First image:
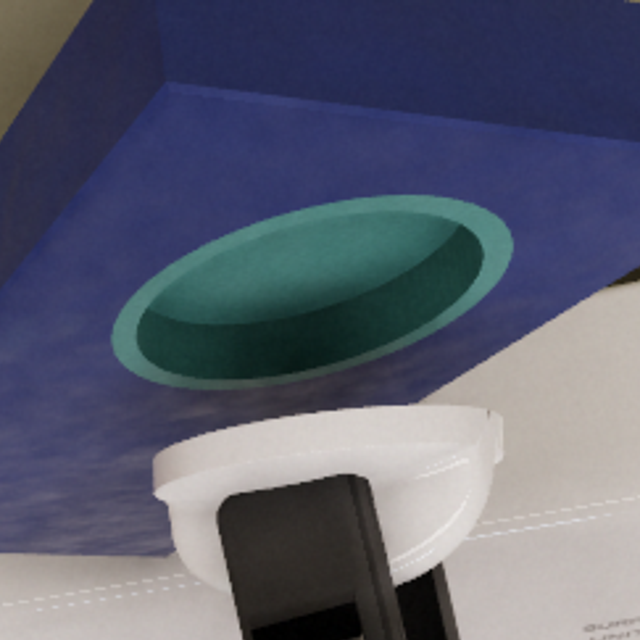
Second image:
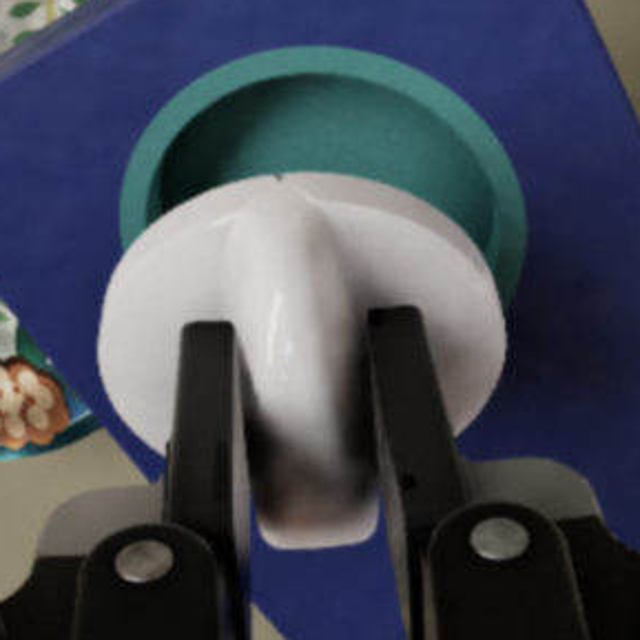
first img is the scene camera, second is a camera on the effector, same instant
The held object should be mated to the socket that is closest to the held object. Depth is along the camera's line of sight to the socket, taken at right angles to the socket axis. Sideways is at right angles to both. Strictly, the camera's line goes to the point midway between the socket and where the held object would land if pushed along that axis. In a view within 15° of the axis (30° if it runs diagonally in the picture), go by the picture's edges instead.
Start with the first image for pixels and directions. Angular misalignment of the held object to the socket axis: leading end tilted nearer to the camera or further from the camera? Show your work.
If it were straight, the held object would be seen about 70° from end-on
It's seen about 80° from end-on
Its back end leans 80 - 70 = 10° further from the camera, so its leading end points nearer to the camera
So: nearer
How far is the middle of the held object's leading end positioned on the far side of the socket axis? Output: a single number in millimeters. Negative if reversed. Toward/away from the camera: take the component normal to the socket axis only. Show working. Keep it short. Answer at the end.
The first image: leading end at (319, 444), socket at (302, 305)
The second image: leading end at (301, 335), socket at (320, 240)
Let g be the gap along the axis, d the offset away from the first image's camera, and s the offset to the right in the first image
s ≈ -0.4 mm
In the first image it looks 21.2 mm out along the axis: 0.9 g + 0.43 d = 21.2
In the second image it looks -0.5 mm across the axis (right is positive): 0.97 d + 0.23 s = -0.5
Solving: g = 23.8 mm, d = -0.4 mm
So: -0.4
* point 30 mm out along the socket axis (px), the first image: (328, 482)
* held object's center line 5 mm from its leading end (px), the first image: (320, 476)
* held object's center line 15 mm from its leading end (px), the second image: (305, 424)
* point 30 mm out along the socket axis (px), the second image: (300, 363)
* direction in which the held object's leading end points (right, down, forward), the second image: [-0.03, -0.66, 0.75]
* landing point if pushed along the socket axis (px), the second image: (316, 241)
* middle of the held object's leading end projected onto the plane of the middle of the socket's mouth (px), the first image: (299, 305)
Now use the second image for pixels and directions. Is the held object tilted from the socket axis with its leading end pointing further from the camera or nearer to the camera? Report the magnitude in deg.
8° nearer
